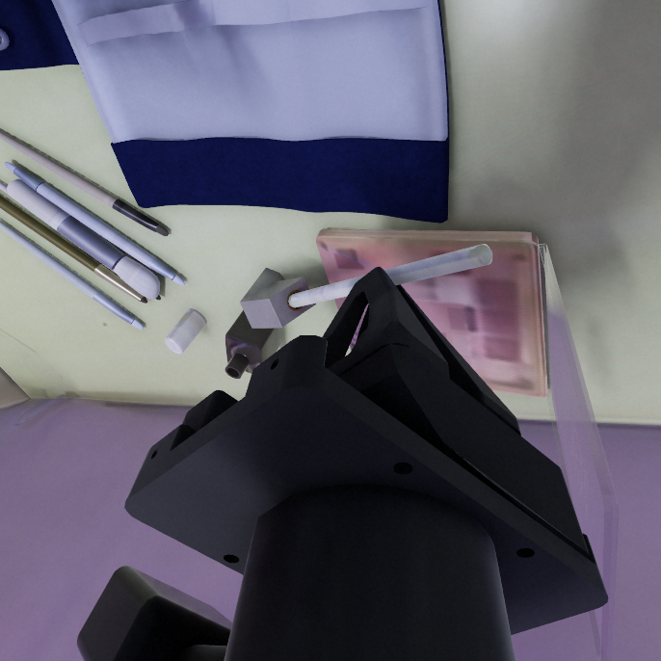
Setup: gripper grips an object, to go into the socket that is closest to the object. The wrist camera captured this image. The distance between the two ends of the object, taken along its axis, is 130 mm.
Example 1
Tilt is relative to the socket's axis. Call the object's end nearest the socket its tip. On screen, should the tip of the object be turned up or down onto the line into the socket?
up
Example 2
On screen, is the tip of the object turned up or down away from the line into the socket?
down
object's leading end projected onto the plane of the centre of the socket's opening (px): (293, 301)
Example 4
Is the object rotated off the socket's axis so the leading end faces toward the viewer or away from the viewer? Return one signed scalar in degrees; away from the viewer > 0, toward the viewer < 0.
+1
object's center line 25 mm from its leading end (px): (318, 294)
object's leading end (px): (293, 301)
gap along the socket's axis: 0 mm
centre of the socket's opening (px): (296, 300)
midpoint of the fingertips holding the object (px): (377, 282)
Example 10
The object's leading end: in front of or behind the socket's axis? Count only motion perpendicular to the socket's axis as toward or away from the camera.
in front
